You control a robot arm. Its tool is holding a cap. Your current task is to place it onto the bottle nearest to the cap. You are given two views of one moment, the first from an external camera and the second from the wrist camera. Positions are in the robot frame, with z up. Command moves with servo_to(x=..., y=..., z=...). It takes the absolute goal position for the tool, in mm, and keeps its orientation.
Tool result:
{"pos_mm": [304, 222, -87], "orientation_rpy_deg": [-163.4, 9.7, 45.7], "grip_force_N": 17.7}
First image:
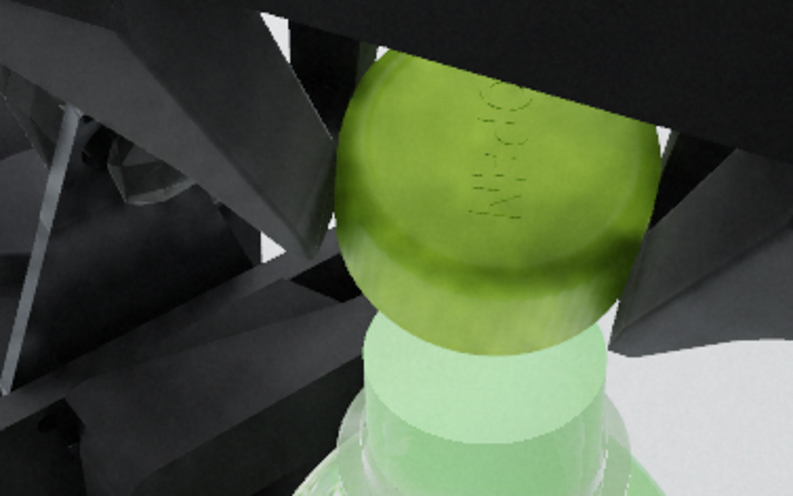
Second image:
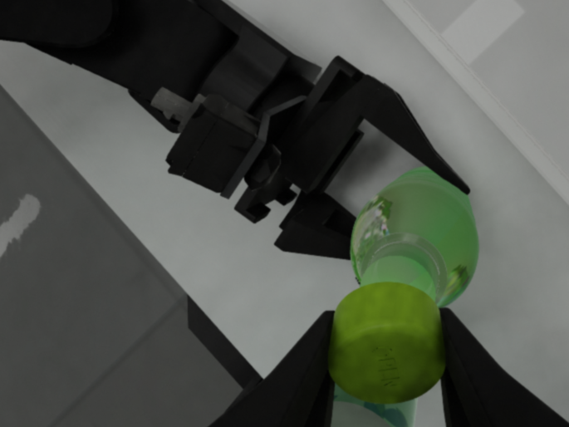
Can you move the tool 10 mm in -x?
servo_to(x=294, y=222, z=-87)
